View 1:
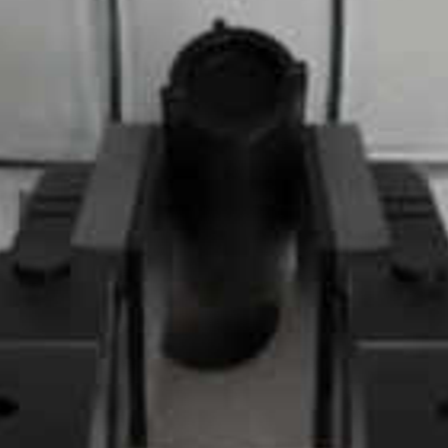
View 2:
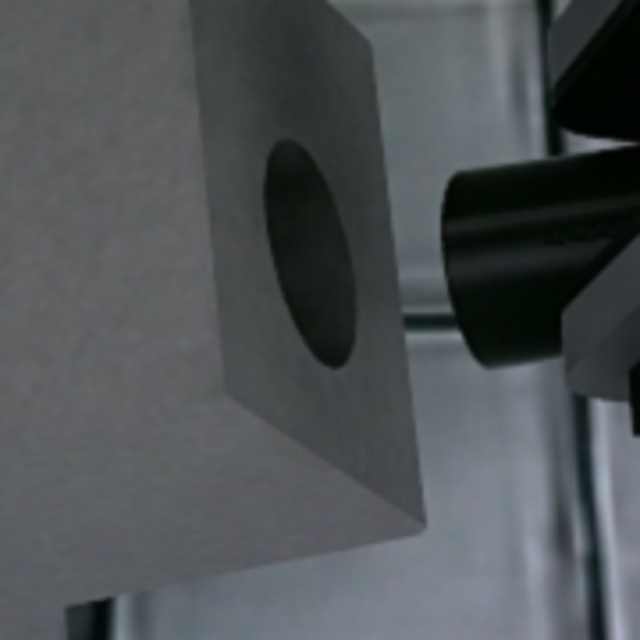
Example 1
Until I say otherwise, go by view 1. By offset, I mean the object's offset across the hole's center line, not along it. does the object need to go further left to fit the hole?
yes
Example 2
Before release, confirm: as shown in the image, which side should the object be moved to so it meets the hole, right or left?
Left
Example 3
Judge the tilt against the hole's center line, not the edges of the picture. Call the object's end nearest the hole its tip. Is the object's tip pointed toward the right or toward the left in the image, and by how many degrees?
Toward the left, 3.8°
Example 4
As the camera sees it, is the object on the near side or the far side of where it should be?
the far side
